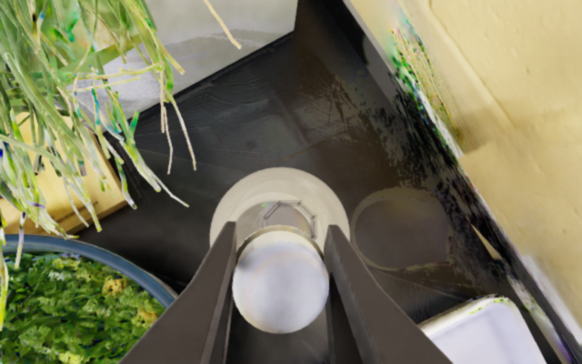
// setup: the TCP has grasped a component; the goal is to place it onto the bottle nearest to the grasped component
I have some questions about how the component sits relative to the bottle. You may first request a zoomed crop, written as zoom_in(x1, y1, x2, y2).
zoom_in(160, 104, 420, 364)
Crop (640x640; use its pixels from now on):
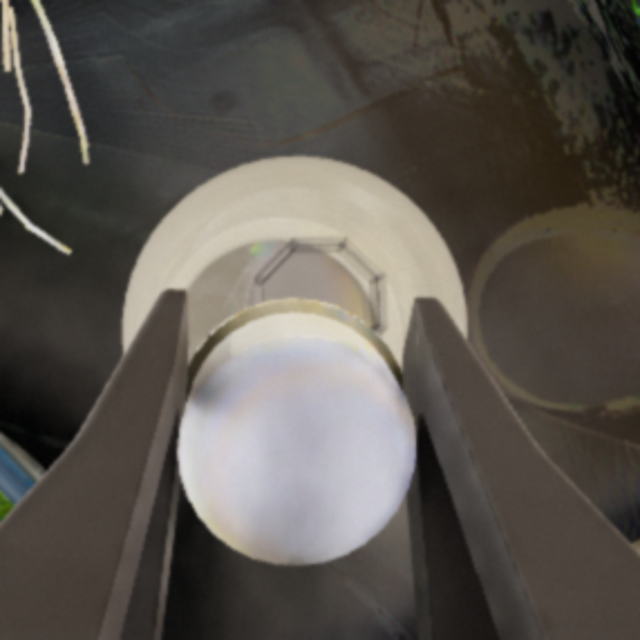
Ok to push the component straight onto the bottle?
Not yet. Swing the component's tail end 12.3° toward the top of the picture, pivoting on its leading end. Shift the component 6.5 mm right and 18.1 mm toward the top of the picture. Then slide it straight on.
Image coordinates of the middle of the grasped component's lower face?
[293, 413]
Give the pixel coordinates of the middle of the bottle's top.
[321, 302]
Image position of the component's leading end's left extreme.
[176, 413]
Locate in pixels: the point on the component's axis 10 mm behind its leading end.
[296, 433]
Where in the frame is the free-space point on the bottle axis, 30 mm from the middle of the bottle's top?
[336, 288]
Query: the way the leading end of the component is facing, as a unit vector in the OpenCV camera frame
[-0.06, -0.04, 1.00]
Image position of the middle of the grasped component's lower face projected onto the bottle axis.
[339, 286]
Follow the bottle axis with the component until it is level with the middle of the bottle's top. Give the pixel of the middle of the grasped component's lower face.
[284, 404]
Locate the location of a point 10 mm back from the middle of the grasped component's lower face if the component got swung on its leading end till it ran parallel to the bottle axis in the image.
[297, 417]
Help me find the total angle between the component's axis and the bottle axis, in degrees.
12.3°
